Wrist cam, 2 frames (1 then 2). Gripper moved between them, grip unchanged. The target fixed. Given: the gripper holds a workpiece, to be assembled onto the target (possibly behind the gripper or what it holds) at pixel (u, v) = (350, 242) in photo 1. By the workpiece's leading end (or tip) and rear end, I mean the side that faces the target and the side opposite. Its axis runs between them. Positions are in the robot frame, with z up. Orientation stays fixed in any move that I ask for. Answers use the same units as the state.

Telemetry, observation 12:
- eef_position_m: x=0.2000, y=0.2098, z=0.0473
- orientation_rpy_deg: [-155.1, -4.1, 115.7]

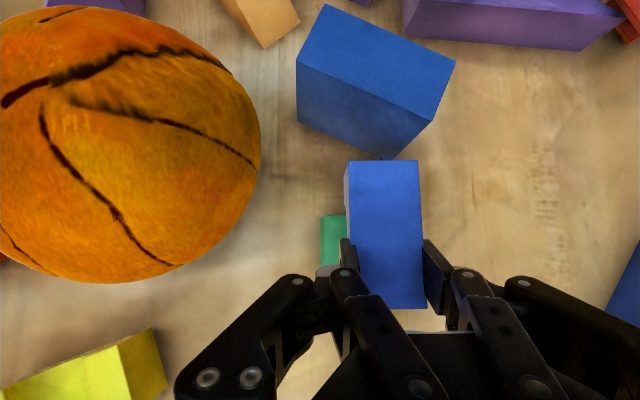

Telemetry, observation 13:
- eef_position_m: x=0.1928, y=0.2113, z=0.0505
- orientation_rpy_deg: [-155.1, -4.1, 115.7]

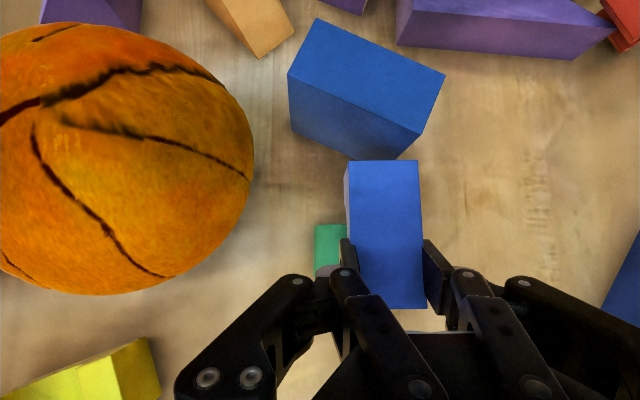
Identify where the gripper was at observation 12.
x=0.2000, y=0.2098, z=0.0473
